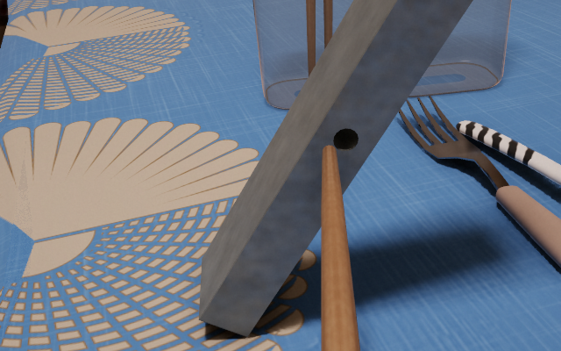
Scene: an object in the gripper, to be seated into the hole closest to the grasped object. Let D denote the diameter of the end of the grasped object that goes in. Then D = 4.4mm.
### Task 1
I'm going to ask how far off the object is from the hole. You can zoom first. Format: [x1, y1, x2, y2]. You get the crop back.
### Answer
[260, 110, 380, 230]
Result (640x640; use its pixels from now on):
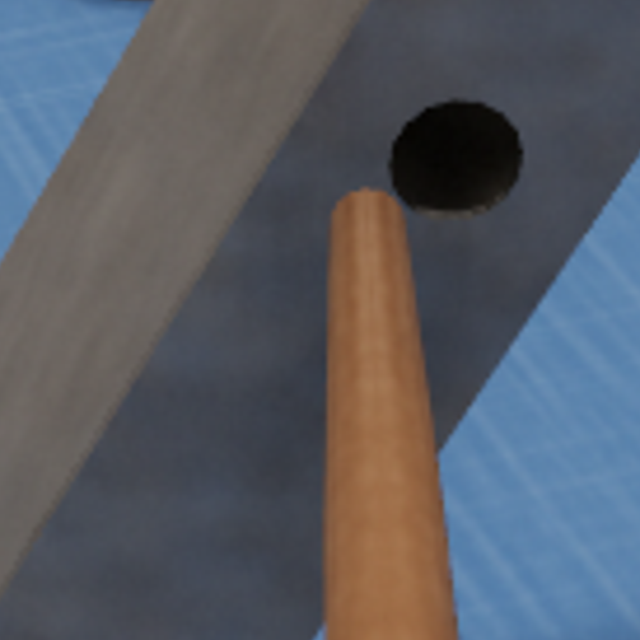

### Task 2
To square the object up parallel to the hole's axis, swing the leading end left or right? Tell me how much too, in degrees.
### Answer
5° left

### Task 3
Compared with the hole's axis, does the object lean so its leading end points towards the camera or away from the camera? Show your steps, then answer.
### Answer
Leading end at [367, 216]
30 mm back along its center line: [382, 485]
If it were straight, that would be at [470, 544]
The difference has a component of 78.5 px towards the camera
At about 20.42 px/mm, that's 78.5 / 20.42 = 3.8 mm
Its back end leans asin(3.8 / 30) = 7° that way, so its leading end points away from the camera
Answer: away
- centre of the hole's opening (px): [455, 161]
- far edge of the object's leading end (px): [378, 250]
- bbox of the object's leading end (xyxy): [328, 181, 405, 252]
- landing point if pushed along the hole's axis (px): [354, 175]
